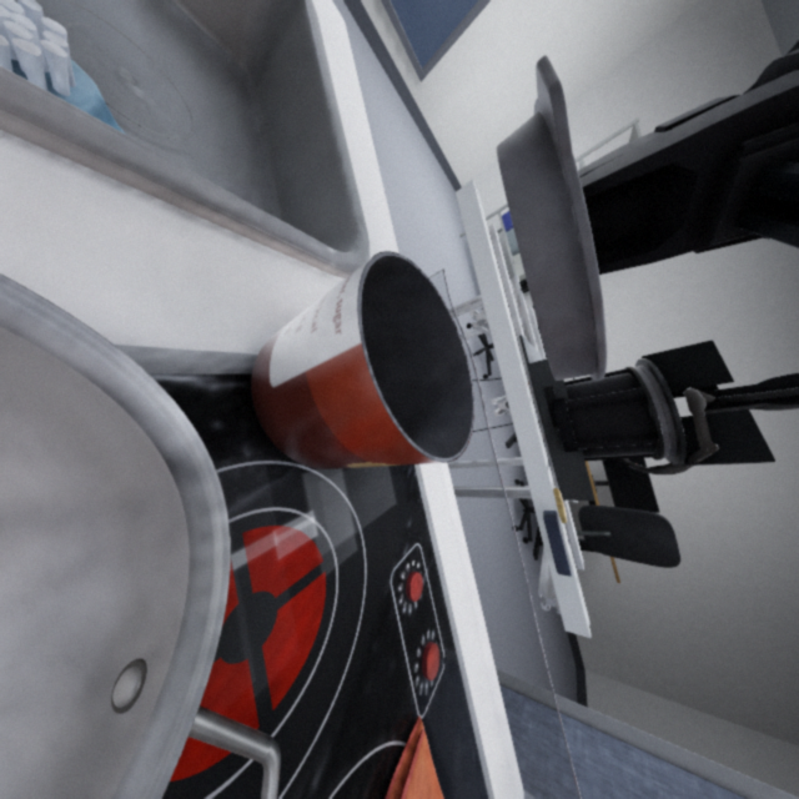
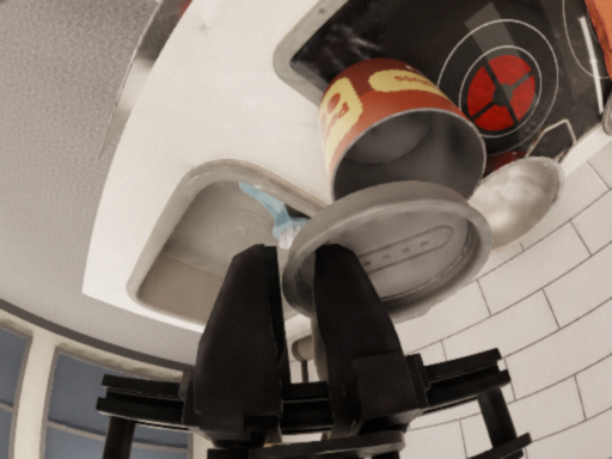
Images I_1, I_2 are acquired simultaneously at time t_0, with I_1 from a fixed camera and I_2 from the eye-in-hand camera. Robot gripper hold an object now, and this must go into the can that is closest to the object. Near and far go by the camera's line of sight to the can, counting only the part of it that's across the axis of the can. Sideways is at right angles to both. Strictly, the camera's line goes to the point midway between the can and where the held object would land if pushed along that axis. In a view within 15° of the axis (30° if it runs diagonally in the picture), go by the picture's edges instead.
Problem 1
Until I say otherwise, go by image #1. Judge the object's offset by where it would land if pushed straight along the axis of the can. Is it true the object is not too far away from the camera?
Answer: No
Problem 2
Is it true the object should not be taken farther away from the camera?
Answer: Yes
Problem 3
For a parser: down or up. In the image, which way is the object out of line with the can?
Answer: up
